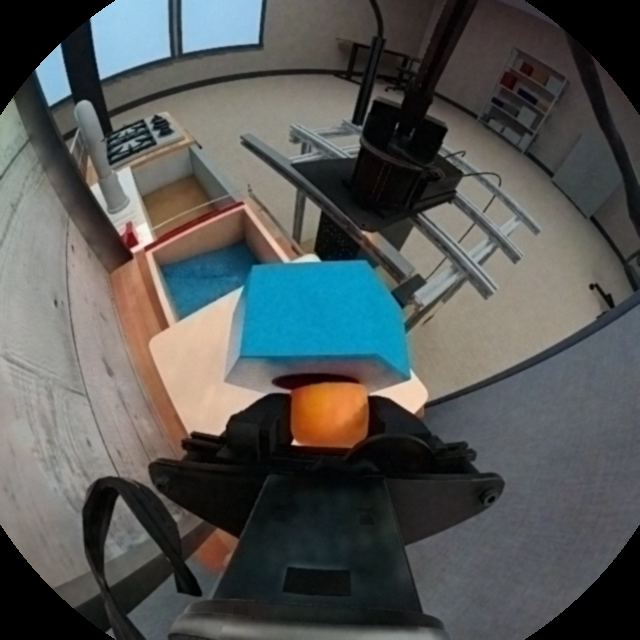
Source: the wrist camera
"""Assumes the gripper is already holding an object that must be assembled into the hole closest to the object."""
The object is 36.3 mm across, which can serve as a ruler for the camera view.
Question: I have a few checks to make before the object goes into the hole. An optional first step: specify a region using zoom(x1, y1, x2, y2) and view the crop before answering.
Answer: zoom(280, 300, 450, 470)
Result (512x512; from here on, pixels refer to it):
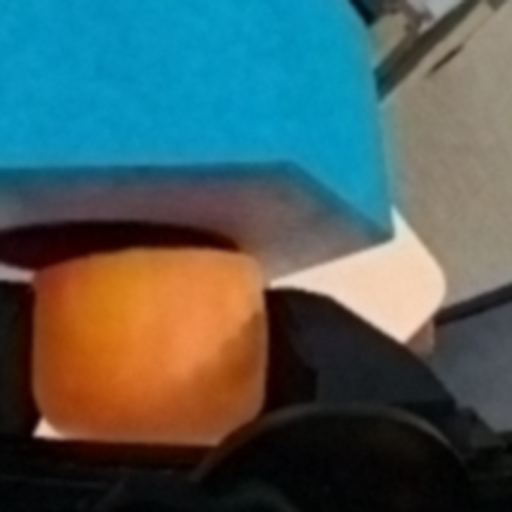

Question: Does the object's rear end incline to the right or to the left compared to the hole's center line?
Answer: right

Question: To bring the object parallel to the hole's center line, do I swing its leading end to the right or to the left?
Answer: right

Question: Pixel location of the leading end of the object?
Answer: (143, 265)

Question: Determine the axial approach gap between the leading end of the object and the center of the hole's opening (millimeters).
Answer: 2

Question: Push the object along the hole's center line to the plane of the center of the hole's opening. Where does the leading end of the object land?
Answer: (143, 255)

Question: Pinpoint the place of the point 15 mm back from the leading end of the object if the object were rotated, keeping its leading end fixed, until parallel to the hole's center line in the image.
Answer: (144, 360)
